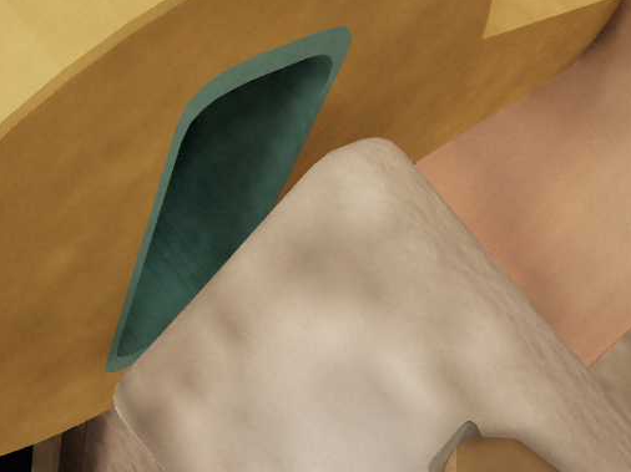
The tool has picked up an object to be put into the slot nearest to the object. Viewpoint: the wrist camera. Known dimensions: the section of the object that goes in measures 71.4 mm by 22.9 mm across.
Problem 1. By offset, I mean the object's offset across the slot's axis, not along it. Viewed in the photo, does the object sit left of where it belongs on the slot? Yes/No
Yes
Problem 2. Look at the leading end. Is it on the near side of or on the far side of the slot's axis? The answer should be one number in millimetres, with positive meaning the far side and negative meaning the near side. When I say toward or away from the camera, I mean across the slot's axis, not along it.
+2.1
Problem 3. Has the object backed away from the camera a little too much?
Yes
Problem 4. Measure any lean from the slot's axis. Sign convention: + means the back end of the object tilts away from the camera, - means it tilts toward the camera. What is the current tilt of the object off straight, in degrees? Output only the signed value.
+7
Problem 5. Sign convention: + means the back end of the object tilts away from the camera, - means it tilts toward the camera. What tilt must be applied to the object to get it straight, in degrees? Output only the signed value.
-7
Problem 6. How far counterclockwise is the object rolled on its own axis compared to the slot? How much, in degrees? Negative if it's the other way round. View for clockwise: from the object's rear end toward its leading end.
-19
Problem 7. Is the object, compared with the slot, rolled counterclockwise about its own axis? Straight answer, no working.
no
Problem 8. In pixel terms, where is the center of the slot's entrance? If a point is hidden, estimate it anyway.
(212, 226)
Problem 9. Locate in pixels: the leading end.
(230, 265)
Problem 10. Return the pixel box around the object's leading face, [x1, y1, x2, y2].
[114, 130, 363, 378]
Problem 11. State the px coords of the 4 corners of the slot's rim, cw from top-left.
(194, 102), (346, 42), (223, 303), (107, 369)
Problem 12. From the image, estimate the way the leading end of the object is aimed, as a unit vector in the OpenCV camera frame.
[-0.64, -0.75, 0.20]
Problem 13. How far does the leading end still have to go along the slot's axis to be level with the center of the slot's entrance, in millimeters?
6.9 mm
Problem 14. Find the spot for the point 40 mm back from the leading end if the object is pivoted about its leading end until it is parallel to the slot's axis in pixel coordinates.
(384, 456)
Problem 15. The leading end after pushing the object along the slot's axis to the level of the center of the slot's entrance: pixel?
(206, 235)
